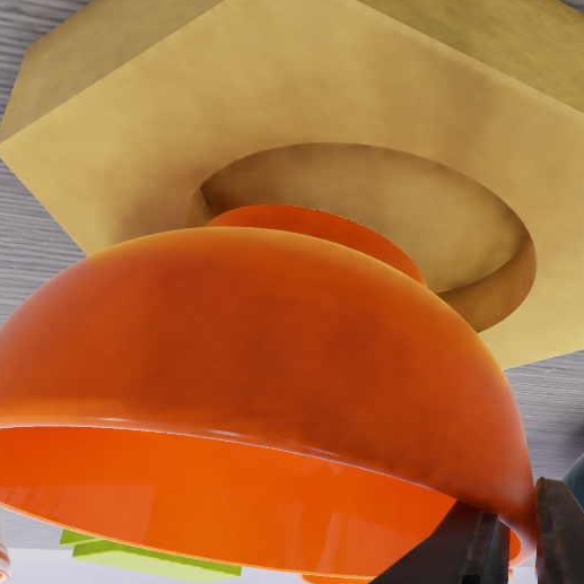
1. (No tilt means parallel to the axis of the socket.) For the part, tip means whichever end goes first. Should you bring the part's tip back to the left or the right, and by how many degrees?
The left, 5.3°
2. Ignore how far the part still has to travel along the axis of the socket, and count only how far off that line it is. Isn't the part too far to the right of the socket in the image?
No
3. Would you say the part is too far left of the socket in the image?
Yes
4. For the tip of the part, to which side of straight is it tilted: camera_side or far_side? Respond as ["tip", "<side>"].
["tip", "camera_side"]
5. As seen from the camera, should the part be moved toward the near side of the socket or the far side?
far
